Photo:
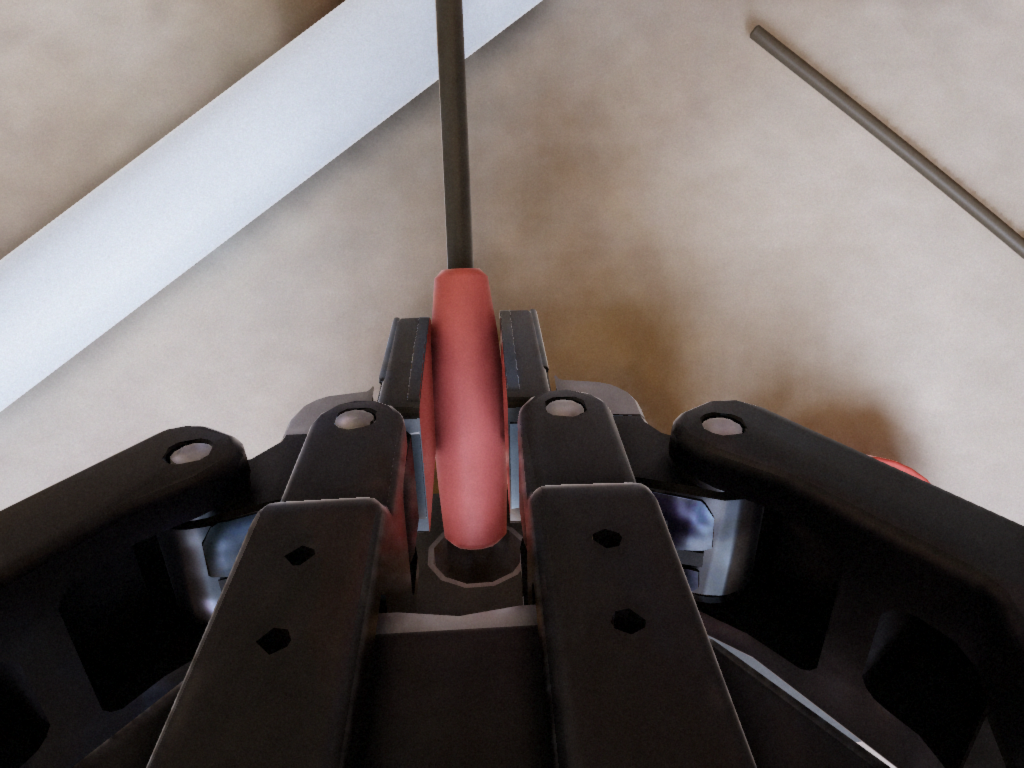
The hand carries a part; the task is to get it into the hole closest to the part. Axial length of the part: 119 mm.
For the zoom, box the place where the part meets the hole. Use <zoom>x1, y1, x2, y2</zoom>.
<zoom>330, 260, 680, 610</zoom>
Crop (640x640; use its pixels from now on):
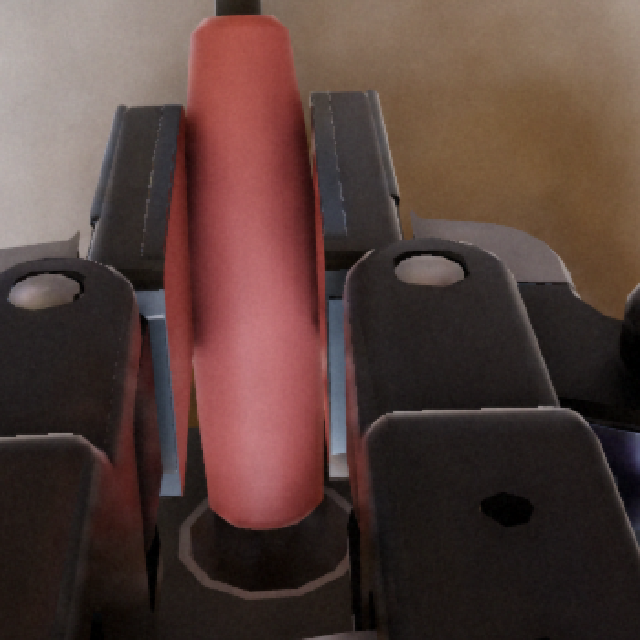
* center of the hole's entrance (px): [271, 534]
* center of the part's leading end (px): [266, 517]
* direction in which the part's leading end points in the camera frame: [0.04, 0.99, 0.09]
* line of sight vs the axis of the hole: 52°
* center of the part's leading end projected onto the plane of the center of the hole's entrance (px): [268, 538]
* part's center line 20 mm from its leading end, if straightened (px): [256, 350]
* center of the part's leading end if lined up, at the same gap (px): [270, 513]

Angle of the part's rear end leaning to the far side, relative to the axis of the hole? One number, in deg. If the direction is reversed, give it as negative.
20

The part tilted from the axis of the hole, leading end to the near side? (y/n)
yes

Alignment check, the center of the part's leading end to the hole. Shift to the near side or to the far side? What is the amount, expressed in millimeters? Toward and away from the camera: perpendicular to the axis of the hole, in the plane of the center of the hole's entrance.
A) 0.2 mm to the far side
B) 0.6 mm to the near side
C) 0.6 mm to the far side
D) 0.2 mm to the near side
C

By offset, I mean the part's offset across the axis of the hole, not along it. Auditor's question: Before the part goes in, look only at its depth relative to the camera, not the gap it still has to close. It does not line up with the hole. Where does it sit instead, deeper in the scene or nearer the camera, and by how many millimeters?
Nearer the camera, 0.6 mm
